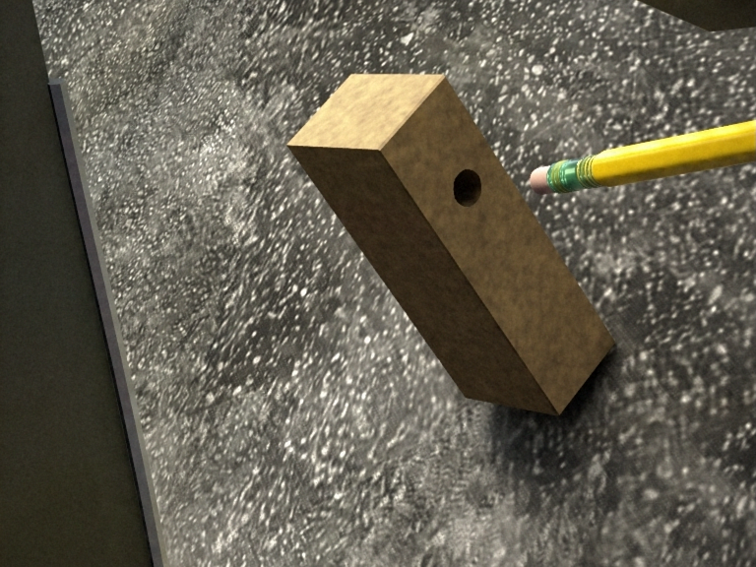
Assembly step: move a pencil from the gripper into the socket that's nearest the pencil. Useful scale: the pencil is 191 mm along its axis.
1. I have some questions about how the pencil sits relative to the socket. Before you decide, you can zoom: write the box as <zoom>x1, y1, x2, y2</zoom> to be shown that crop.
<zoom>410, 20, 660, 270</zoom>
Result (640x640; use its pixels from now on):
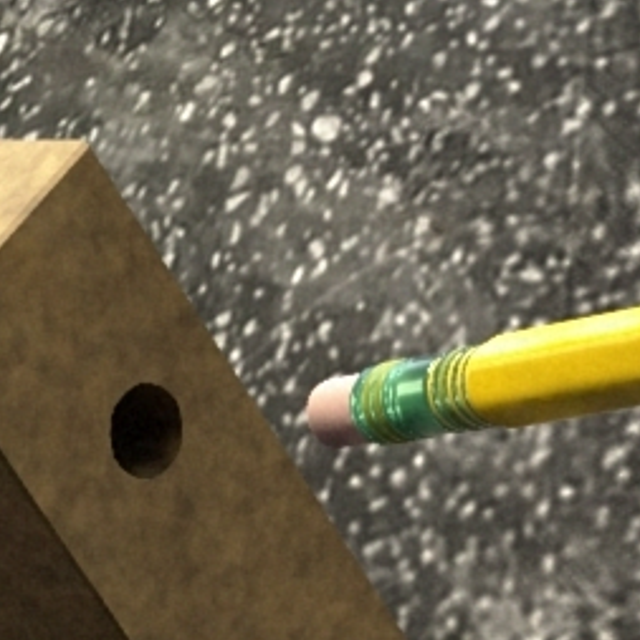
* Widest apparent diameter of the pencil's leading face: 69 px
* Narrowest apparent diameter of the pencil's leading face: 55 px
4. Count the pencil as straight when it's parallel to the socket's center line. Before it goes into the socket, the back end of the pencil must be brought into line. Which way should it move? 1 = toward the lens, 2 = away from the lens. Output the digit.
2
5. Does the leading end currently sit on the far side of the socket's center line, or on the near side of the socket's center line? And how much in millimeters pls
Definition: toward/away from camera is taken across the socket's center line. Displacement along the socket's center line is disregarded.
Near side, 1.7 mm
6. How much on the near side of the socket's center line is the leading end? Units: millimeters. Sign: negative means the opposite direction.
1.7
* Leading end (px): [330, 415]
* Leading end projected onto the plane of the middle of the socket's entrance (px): [134, 402]
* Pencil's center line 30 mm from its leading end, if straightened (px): [576, 430]
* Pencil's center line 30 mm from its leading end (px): [544, 374]
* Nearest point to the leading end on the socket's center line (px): [342, 444]
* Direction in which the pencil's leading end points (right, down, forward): [-0.53, 0.07, 0.85]
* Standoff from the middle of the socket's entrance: 26.4 mm
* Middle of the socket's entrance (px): [146, 431]
